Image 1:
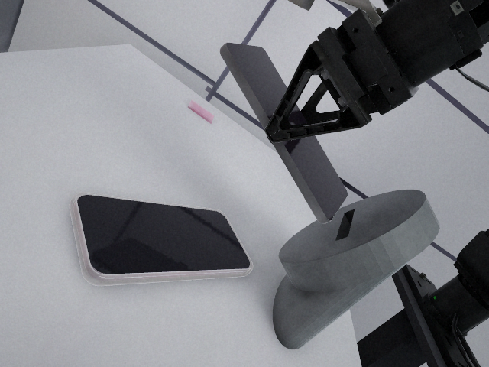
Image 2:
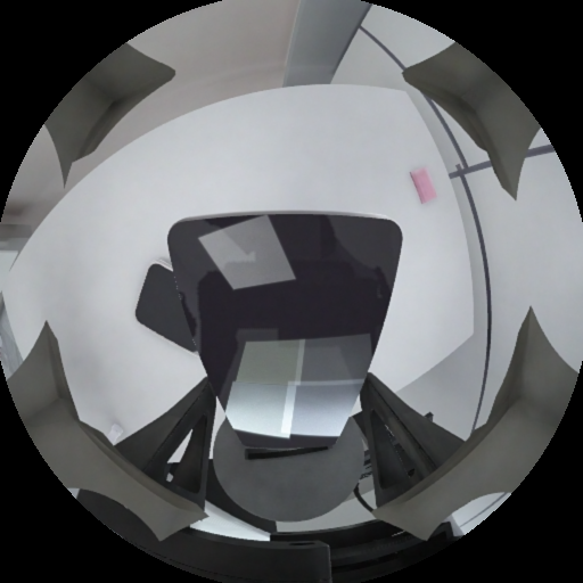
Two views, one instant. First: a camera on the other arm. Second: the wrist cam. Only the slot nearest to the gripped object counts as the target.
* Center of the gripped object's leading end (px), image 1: (336, 209)
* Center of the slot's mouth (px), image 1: (346, 223)
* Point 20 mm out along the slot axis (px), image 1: (336, 203)
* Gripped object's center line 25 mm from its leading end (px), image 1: (322, 185)
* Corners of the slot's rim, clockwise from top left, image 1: (344, 212), (354, 208), (348, 236), (335, 241)
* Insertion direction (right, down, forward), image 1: [0.45, 0.89, 0.02]
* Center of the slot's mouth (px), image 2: (288, 450)
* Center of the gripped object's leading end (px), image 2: (289, 444)
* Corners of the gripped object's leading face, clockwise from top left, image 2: (247, 438), (330, 437), (331, 446), (246, 447)
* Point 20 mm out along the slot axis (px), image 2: (289, 444)
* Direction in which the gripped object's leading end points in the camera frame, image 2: [0.00, 0.88, 0.47]
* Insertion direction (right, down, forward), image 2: [-0.02, 0.85, 0.52]
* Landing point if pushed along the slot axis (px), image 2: (288, 448)
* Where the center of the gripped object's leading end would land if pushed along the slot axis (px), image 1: (343, 223)

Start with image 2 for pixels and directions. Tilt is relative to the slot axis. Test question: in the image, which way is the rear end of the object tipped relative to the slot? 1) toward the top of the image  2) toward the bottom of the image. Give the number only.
1

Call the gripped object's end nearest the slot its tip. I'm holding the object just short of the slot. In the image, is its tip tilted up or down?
Down

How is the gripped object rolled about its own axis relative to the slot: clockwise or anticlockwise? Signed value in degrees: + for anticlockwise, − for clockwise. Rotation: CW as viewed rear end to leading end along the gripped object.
-8

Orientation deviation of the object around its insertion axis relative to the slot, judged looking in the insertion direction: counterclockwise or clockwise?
clockwise

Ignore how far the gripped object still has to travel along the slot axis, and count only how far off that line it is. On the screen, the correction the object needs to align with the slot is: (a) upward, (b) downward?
(b) downward

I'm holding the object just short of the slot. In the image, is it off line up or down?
up

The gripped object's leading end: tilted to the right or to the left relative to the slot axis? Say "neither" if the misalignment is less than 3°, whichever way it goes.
neither
